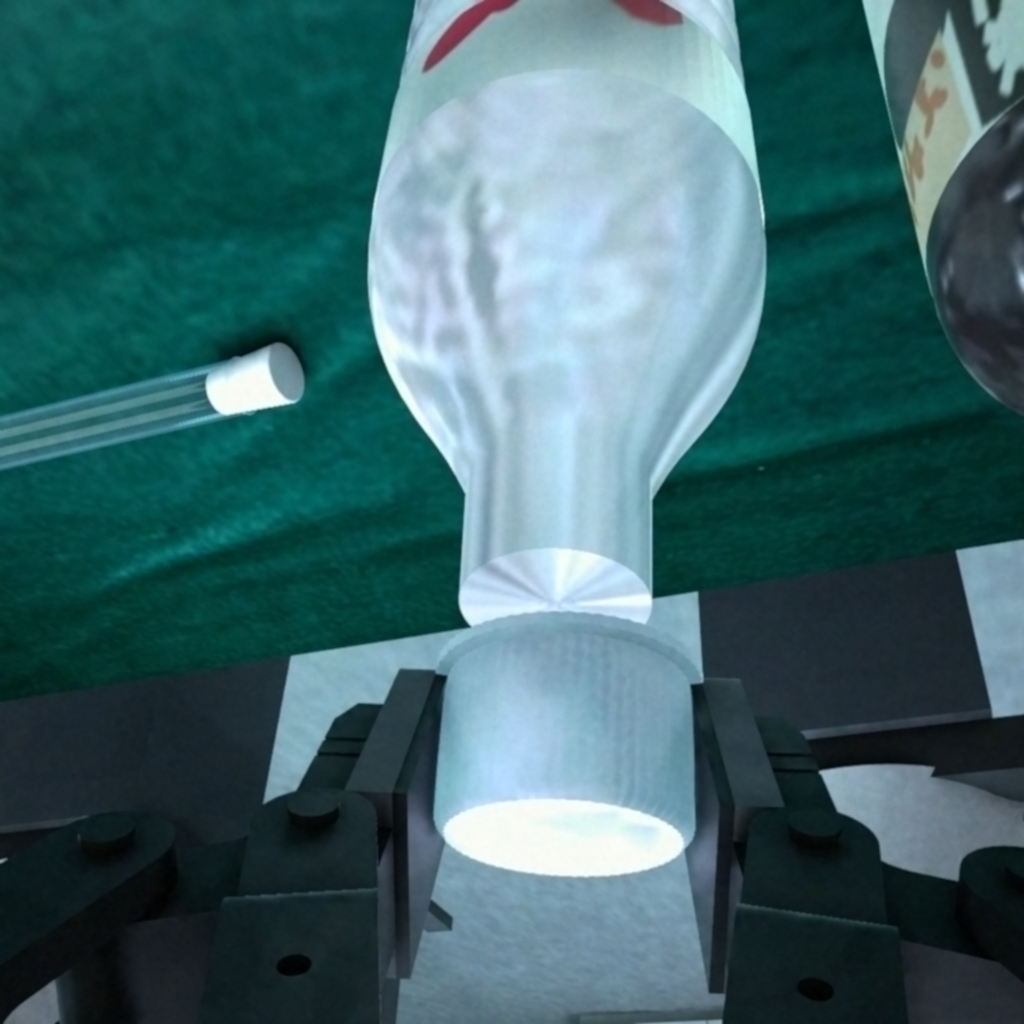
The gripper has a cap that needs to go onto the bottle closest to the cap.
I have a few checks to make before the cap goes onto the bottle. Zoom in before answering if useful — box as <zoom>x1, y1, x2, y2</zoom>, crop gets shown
<zoom>360, 410, 820, 870</zoom>
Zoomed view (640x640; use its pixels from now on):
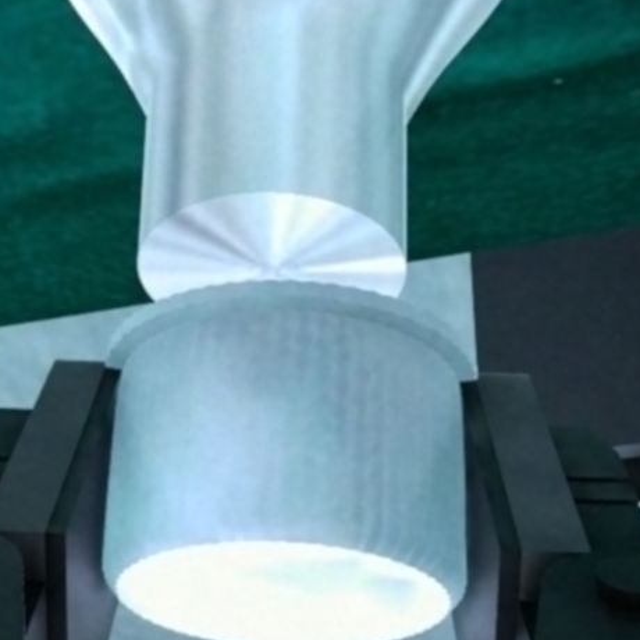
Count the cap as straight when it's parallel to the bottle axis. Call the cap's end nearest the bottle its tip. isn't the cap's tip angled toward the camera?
yes
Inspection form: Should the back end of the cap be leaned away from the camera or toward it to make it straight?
The back end should be leaned 4° toward the camera.
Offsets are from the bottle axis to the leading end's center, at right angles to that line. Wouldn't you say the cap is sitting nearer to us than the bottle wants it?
No
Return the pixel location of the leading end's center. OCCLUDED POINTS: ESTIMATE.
(290, 368)
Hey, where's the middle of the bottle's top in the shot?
(271, 273)
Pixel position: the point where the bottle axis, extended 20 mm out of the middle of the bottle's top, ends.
(265, 461)
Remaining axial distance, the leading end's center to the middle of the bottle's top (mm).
9.7 mm
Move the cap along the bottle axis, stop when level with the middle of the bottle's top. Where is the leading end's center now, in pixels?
(292, 280)
